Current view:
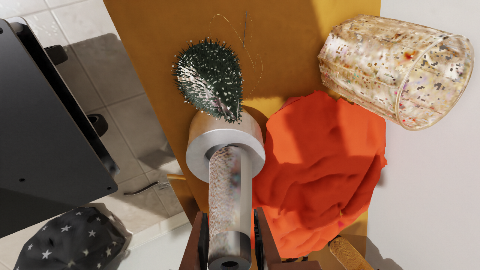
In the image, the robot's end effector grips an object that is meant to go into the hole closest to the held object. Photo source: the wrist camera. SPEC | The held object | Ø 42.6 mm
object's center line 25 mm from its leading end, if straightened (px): (231, 175)
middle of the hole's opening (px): (225, 160)

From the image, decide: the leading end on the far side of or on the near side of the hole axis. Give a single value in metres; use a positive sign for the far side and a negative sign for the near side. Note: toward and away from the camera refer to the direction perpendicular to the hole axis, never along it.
-0.010

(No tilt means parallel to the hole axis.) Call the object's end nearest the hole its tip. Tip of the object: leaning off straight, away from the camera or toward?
Away

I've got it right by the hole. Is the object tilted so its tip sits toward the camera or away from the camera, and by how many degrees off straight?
Tip away from the camera, 2°

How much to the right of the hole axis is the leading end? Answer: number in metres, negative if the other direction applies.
0.005

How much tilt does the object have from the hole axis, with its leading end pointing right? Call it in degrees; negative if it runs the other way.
1
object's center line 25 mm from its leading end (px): (230, 174)
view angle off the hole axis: 45°
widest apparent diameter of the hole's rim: 45 px
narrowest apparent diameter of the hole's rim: 32 px
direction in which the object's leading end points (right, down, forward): [-0.03, -0.59, 0.80]
